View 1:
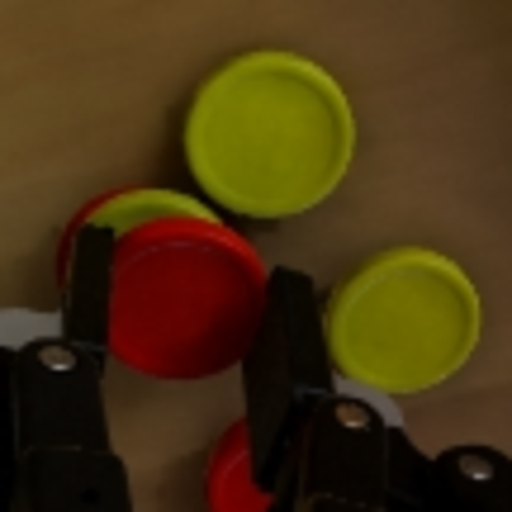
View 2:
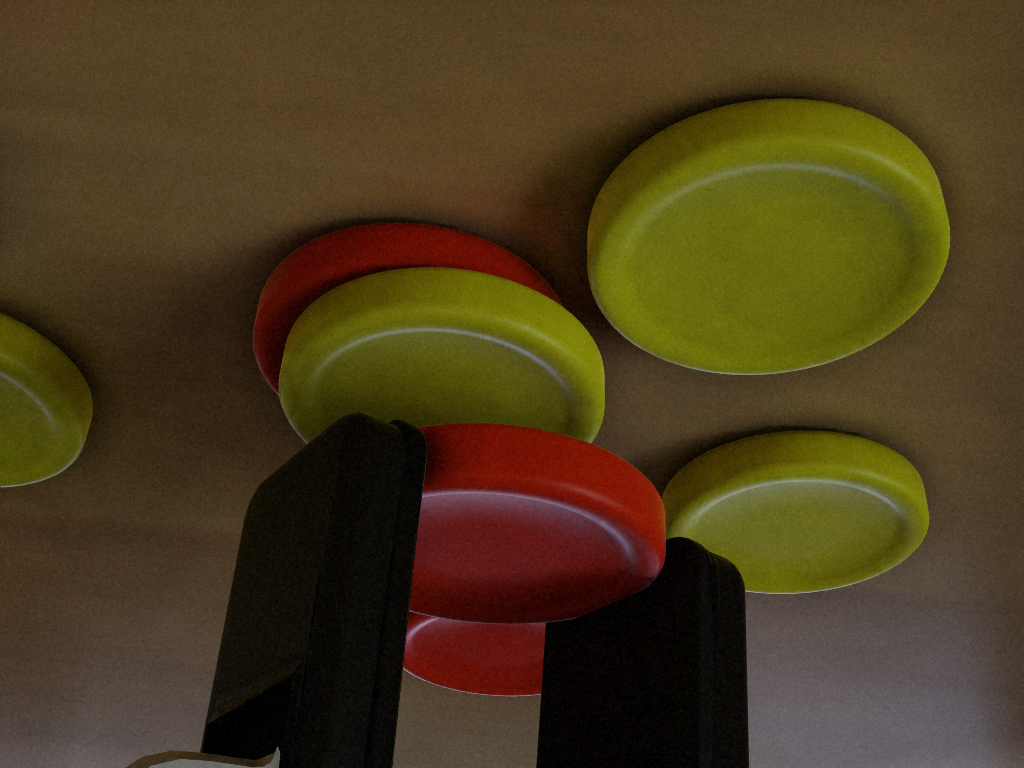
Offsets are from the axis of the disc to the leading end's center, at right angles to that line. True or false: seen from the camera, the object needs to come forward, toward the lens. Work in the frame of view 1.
False
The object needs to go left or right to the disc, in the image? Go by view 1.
Left
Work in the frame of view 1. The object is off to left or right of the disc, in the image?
Right
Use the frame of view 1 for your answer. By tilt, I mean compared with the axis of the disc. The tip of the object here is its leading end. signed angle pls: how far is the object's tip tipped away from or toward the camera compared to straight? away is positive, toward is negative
-3.6°
